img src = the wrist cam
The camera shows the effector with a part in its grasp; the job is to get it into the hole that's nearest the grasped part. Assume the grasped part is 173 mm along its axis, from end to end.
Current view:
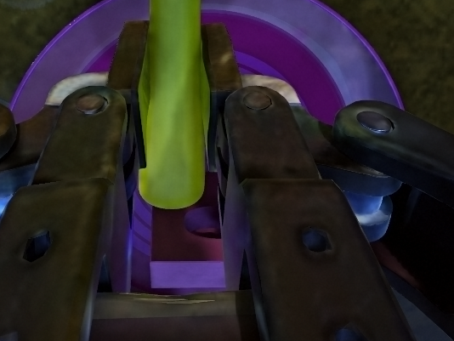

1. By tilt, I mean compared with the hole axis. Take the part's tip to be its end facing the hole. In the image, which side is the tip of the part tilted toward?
Right
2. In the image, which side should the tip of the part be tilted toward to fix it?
Left
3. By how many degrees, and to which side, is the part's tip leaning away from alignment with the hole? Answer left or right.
1.9 degrees, right
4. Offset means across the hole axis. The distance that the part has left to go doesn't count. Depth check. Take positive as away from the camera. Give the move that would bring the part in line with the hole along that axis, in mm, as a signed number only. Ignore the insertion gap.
-1.0
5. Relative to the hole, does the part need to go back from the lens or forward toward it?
Forward toward the lens, 1.0 mm.
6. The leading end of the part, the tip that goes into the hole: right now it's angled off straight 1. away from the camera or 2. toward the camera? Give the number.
2
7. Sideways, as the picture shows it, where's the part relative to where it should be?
Too far left
